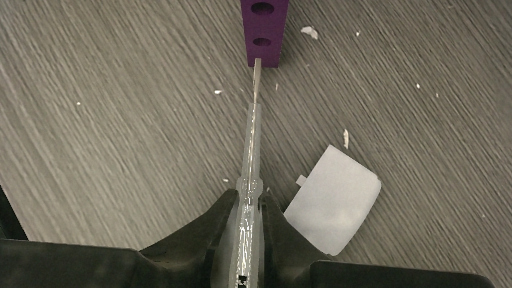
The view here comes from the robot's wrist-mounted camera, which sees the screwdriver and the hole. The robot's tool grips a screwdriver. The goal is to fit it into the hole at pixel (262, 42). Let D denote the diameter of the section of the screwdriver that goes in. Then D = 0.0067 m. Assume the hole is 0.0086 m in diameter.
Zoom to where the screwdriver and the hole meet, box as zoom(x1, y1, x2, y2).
zoom(200, 0, 310, 110)
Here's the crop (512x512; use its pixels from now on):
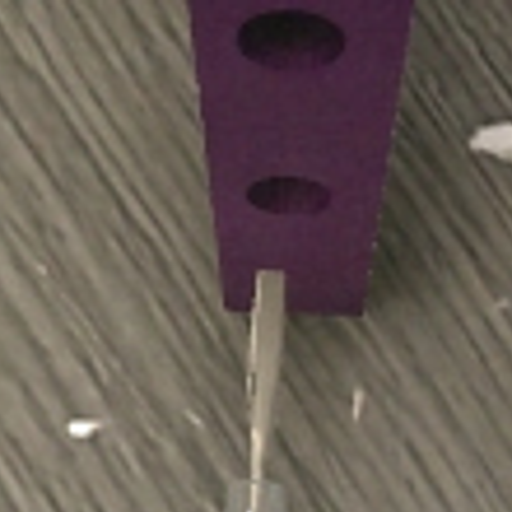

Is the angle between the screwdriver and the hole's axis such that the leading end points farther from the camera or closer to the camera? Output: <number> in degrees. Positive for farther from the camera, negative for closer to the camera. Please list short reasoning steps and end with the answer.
If it were straight, the screwdriver would be seen about 69° from end-on
It's seen about 70° from end-on
Its back end leans 70 - 69 = 1° farther from the camera, so its leading end points closer to the camera
So: -1

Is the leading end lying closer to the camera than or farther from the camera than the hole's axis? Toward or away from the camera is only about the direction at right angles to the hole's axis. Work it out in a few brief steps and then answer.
Leading end at [272, 272], hole at [289, 196]
Gap along the axis ≈ 2.7 mm
Pushed straight in, it lands at [273, 248]
Its miss has a component of 52.5 px farther from the camera
Scale that way ≈ 4.06 px/mm
Offset = 52.5 / 4.06 = 12.9 mm
So: Farther

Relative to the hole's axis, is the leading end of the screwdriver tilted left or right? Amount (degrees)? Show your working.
Leading end at [272, 272]
20 mm back along its center line: [259, 456]
If it were straight, that would be at [263, 456]
The difference has a component of 4.5 px left
At about 9.48 px/mm, that's 4.5 / 9.48 = 0.5 mm
Its back end leans asin(0.5 / 20) = 1° that way, so its leading end points right
So: 1° right

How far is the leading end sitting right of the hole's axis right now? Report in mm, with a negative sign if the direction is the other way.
-1.4
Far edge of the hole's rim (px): [288, 214]
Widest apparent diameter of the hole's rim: 88 px
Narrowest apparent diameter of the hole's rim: 38 px
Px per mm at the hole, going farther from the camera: 4.5
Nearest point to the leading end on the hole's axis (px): [287, 222]
